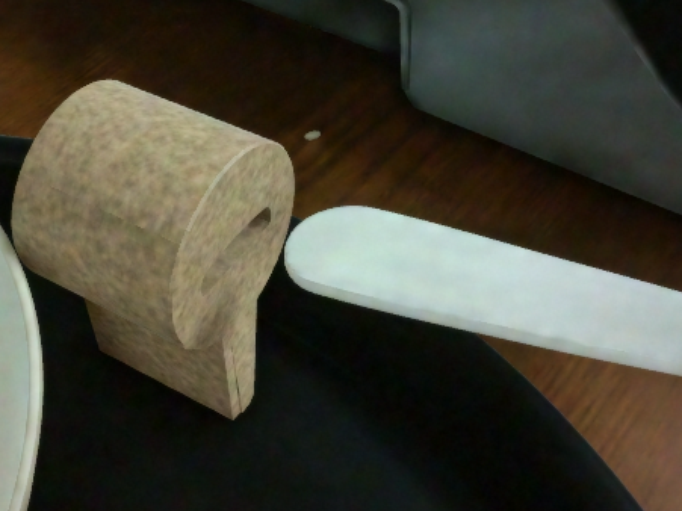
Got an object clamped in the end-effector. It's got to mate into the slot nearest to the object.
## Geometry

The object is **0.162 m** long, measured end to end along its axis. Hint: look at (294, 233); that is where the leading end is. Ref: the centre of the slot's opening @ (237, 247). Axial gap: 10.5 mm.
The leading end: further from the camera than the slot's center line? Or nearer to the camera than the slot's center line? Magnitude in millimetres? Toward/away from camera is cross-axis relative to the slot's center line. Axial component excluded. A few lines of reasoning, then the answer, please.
Leading end at (294, 233), slot at (237, 247)
Gap along the axis ≈ 10.5 mm
Pushed straight in, it lands at (246, 212)
Its miss has a component of 5.7 px nearer to the camera
Scale that way ≈ 2.22 px/mm
Offset = 5.7 / 2.22 = 2.6 mm
Final answer: nearer, 2.6 mm

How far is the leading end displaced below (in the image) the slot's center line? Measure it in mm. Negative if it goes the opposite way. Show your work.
Leading end at (294, 233), slot at (237, 247)
Gap along the axis ≈ 10.5 mm
Pushed straight in, it lands at (246, 212)
Its miss has a component of 35.6 px toward the top of the picture
Scale that way ≈ 5.36 px/mm
Offset = 35.6 / 5.36 = 6.6 mm
Final answer: -6.6

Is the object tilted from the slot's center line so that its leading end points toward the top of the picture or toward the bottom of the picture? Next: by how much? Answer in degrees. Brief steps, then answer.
Leading end at (294, 233)
50 mm back along its center line: (559, 310)
If it were straight, that would be at (558, 345)
The difference has a component of 31.9 px toward the top of the picture
At about 6.27 px/mm, that's 31.9 / 6.27 = 5.1 mm
Its tail end leans asin(5.1 / 50) = 6° that way, so its leading end points toward the bottom of the picture
Final answer: down, 6°

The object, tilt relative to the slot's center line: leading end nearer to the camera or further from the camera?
further
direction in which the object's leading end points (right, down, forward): [-0.80, -0.21, 0.56]
